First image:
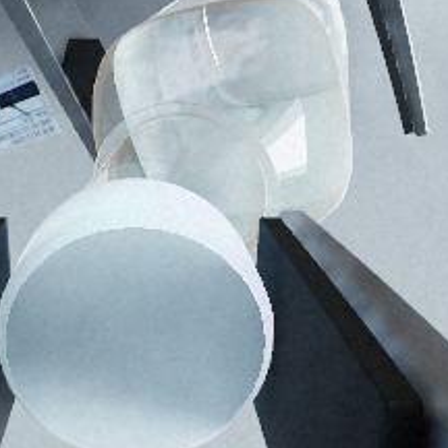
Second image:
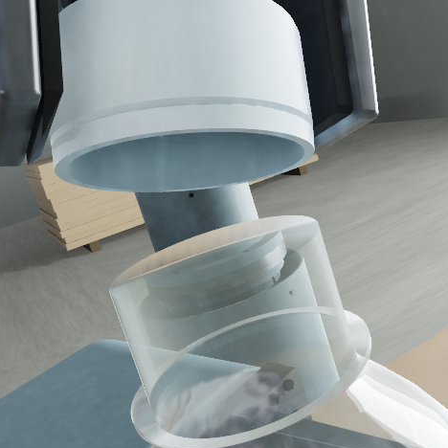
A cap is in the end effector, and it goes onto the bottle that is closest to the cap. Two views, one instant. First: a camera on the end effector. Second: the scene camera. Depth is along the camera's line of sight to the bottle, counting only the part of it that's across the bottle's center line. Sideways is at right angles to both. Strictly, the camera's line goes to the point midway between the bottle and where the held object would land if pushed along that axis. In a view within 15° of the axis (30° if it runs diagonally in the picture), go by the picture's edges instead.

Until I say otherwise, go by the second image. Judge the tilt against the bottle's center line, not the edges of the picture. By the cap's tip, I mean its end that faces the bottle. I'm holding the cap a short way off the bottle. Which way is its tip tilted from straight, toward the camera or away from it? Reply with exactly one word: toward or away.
toward

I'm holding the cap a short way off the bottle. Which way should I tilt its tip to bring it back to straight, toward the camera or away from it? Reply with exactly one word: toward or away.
away

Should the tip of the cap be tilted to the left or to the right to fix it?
The tip should be tilted to the right.

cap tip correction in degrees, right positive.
12

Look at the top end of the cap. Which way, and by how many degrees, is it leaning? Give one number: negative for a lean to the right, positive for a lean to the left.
-12°
